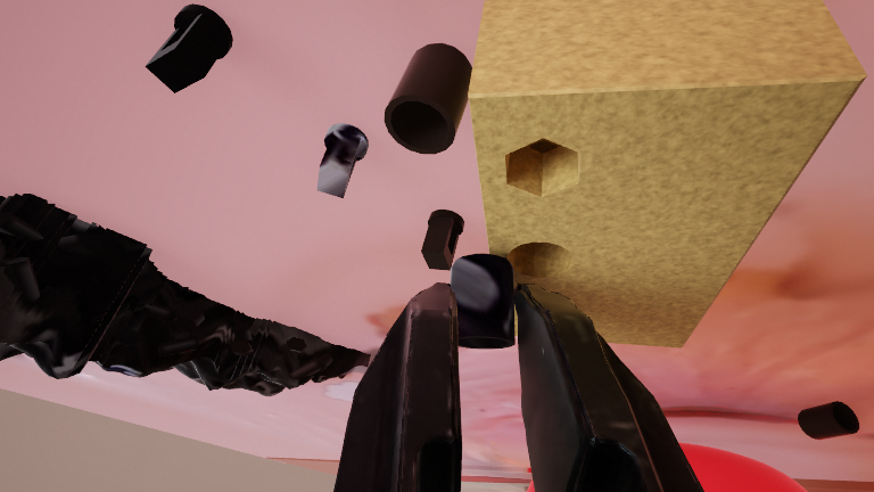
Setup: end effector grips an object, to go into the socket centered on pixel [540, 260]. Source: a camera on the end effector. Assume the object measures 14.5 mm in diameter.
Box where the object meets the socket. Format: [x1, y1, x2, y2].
[350, 120, 630, 400]
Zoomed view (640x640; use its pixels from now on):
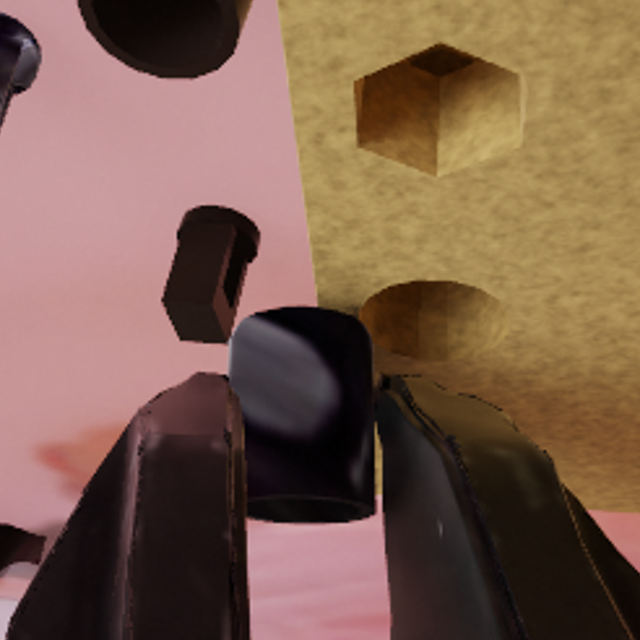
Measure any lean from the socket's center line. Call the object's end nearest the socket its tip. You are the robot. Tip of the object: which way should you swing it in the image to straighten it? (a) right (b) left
a
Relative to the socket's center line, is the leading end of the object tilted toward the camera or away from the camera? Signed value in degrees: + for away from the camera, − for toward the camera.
-12
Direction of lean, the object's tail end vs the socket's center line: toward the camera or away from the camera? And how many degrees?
12° away
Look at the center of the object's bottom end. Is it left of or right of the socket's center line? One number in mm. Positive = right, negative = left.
-13.5
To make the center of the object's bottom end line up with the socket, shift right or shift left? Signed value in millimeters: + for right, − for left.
13.5
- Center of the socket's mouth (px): (433, 322)
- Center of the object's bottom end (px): (300, 316)
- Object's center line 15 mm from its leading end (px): (300, 459)
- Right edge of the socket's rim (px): (510, 328)
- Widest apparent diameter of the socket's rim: 152 px
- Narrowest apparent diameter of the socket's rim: 80 px
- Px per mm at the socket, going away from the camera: 5.3
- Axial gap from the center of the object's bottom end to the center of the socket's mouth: 1.3 mm
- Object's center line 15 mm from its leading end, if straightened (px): (286, 448)
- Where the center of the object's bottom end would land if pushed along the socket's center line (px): (302, 306)
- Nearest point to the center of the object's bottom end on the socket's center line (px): (433, 333)
